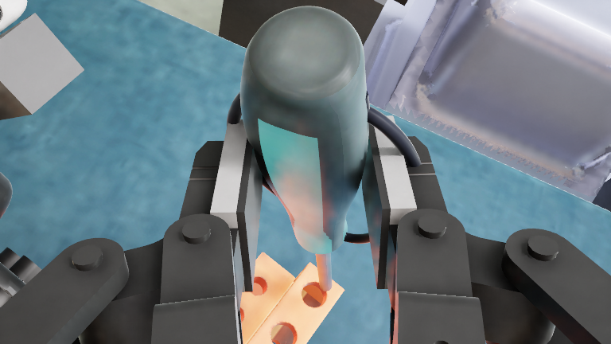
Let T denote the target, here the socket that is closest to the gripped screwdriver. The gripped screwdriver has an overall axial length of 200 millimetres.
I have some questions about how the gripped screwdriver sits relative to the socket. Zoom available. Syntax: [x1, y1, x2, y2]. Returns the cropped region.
[260, 240, 360, 340]
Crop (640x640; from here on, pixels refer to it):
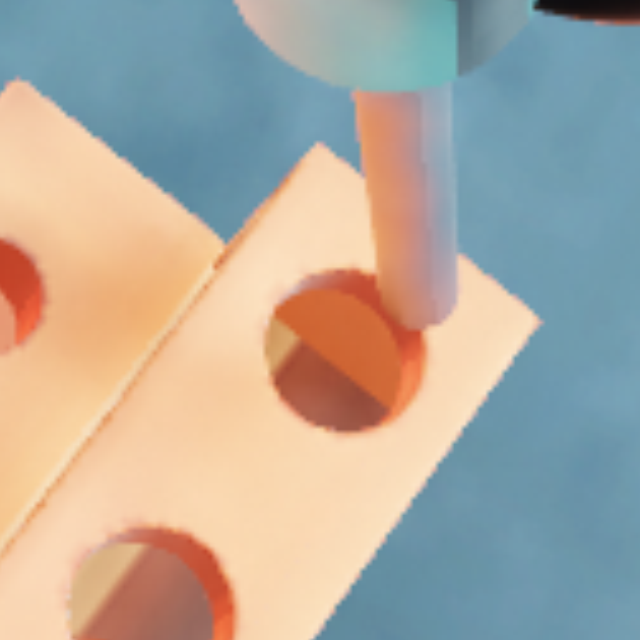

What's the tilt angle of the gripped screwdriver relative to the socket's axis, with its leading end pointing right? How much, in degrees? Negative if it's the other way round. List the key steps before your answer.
Leading end at (422, 316)
50 mm back along its center line: (406, 142)
If it were straight, that would be at (610, 154)
The difference has a component of 197.2 px left
At about 15.34 px/mm, that's 197.2 / 15.34 = 12.9 mm
Its tail end leans asin(12.9 / 50) = 15° that way, so its leading end points right
So: 15
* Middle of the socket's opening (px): (345, 349)
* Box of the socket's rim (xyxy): [266, 270, 423, 430]
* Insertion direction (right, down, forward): [-0.21, 0.37, 0.90]
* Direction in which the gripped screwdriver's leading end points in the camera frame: [0.05, 0.39, 0.92]
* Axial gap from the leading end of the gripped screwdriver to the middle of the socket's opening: 11.4 mm
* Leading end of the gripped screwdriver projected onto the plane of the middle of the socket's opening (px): (387, 347)
